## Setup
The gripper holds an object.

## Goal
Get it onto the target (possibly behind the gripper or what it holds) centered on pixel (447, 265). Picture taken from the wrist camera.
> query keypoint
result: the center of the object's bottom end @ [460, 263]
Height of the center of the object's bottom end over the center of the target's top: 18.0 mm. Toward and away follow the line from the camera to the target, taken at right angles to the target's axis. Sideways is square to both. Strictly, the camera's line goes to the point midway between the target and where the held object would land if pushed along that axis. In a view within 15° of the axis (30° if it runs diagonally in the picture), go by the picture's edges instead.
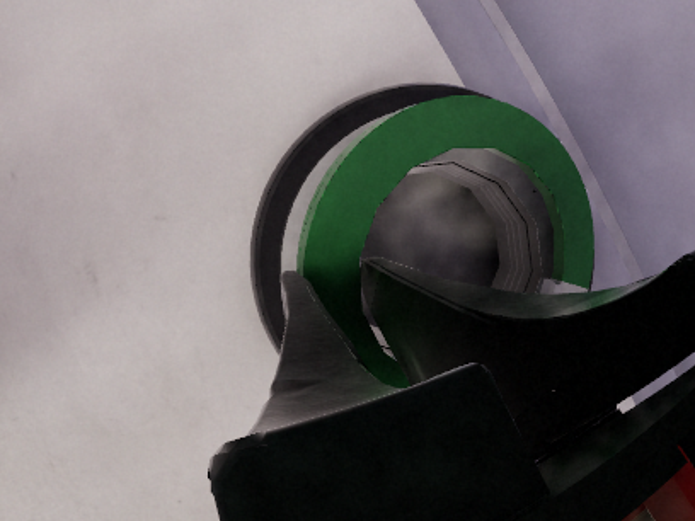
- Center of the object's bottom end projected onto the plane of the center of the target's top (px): [446, 259]

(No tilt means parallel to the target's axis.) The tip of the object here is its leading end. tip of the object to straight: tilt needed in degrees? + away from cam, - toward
+14°

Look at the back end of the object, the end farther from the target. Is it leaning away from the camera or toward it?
Away

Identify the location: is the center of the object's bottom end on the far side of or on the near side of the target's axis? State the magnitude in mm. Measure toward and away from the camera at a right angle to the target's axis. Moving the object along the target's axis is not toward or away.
Near side, 1 mm
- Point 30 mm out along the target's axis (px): [471, 274]
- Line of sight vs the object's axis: 33°
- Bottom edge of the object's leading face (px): [406, 409]
